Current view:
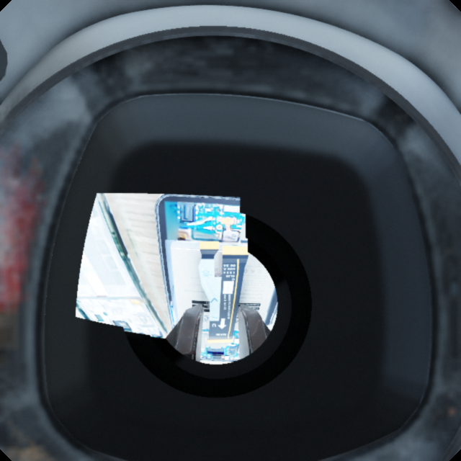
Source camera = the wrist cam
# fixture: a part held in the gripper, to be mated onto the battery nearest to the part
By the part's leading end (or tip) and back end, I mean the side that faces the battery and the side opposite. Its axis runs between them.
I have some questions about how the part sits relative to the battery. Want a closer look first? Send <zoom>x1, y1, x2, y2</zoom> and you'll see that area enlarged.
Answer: <zoom>130, 210, 320, 400</zoom>
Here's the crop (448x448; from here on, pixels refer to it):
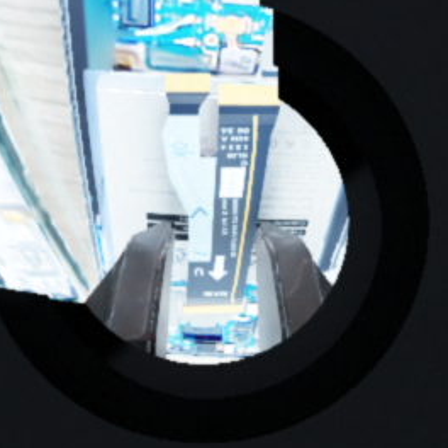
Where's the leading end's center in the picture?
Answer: (221, 223)
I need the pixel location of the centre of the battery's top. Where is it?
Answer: (221, 203)
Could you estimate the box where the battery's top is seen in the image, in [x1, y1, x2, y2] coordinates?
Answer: [92, 85, 365, 280]
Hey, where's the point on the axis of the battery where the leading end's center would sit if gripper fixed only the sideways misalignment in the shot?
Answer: (221, 211)
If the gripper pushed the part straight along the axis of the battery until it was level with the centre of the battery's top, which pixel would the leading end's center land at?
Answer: (221, 215)
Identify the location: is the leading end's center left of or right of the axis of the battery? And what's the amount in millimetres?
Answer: right, 0.1 mm
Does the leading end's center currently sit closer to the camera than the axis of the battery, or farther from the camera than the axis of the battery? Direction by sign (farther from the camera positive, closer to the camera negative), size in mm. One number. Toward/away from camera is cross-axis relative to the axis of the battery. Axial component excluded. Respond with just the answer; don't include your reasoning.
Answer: 4.4
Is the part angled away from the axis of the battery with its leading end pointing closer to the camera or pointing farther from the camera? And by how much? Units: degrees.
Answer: 0°
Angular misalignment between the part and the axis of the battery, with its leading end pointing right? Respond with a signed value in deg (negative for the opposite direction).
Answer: -1
